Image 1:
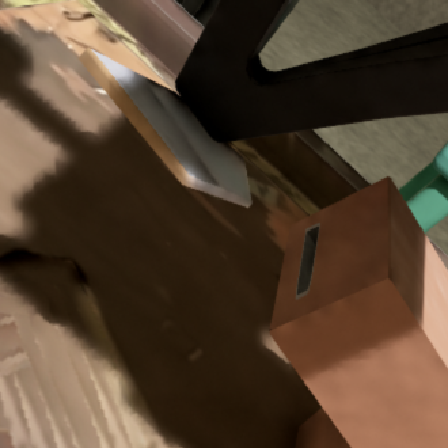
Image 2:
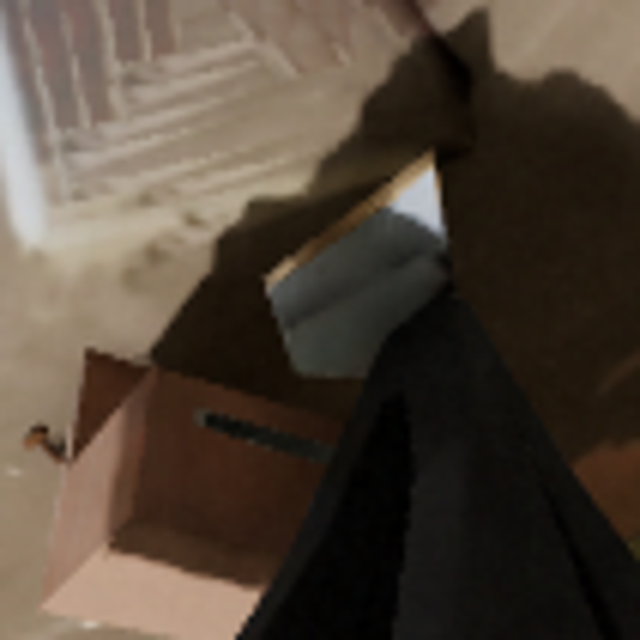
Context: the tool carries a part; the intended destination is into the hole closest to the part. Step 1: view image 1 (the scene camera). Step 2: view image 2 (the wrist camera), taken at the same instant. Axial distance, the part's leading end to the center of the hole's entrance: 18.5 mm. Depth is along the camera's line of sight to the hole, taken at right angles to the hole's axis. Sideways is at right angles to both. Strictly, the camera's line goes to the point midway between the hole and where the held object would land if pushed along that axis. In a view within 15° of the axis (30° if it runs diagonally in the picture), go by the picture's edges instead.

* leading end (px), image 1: [251, 196]
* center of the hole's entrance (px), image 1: [308, 258]
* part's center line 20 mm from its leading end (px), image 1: [173, 130]
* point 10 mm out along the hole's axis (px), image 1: [282, 219]
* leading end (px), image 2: [317, 375]
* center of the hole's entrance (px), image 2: [282, 442]
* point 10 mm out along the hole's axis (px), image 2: [311, 415]
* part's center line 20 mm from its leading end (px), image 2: [366, 278]
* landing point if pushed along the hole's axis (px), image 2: [261, 428]
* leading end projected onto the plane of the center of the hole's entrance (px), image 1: [301, 270]
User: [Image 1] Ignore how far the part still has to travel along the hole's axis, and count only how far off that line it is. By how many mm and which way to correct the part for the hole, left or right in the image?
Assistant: 2.4 mm right
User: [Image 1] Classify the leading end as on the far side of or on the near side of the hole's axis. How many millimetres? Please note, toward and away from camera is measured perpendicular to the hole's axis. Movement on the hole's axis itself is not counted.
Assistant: 3.1 mm to the near side
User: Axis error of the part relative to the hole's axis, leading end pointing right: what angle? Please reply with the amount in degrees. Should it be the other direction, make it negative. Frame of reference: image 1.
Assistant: 14.3
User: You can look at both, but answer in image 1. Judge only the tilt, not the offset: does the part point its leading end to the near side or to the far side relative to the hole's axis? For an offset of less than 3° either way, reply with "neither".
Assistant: far side
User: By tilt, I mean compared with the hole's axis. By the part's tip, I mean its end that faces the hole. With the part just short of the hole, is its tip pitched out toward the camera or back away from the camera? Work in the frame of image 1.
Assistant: Back away from the camera
